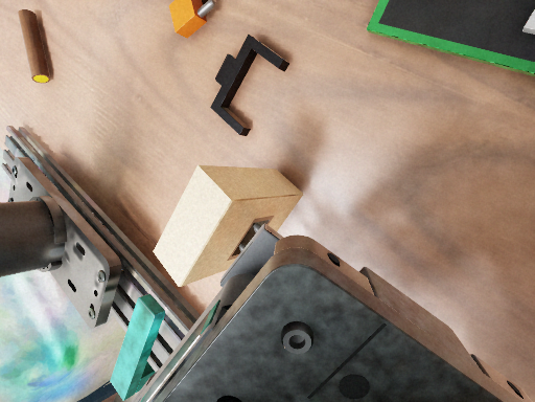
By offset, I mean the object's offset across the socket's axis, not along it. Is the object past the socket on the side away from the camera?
No

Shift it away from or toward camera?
Away

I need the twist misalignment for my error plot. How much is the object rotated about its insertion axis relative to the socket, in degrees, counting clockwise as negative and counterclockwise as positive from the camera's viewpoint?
-6.4°

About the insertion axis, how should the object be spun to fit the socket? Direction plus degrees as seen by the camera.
CCW 6.4°

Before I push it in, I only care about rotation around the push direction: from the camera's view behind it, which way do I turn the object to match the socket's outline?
Counterclockwise
